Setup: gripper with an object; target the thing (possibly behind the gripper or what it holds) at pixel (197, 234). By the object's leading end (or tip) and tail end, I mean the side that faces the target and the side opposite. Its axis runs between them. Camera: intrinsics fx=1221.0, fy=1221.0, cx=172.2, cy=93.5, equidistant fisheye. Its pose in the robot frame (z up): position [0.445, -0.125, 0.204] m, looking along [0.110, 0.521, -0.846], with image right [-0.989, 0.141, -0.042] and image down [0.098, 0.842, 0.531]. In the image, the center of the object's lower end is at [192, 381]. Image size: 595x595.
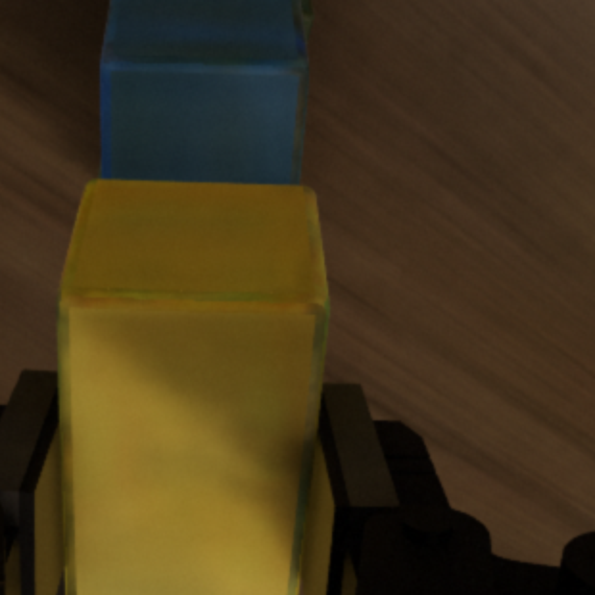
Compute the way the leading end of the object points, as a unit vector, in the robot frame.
[0.03, 0.19, -0.98]

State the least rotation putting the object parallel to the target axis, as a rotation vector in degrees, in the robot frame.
[-11, 2, 0]

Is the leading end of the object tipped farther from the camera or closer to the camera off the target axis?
Farther

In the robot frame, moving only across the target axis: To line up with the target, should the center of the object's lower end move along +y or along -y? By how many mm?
-y, 4.4 mm

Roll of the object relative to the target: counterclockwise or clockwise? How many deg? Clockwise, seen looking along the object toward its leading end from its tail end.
Clockwise, 1°

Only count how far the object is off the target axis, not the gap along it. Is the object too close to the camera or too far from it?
Too far
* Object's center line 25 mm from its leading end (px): [186, 498]
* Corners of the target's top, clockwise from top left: [93, 61], [308, 67], [283, 376], [105, 371]
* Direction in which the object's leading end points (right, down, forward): [0.04, -0.36, 0.93]

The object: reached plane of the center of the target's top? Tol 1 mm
No
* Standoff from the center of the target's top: 26.6 mm
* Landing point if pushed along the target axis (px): [197, 257]
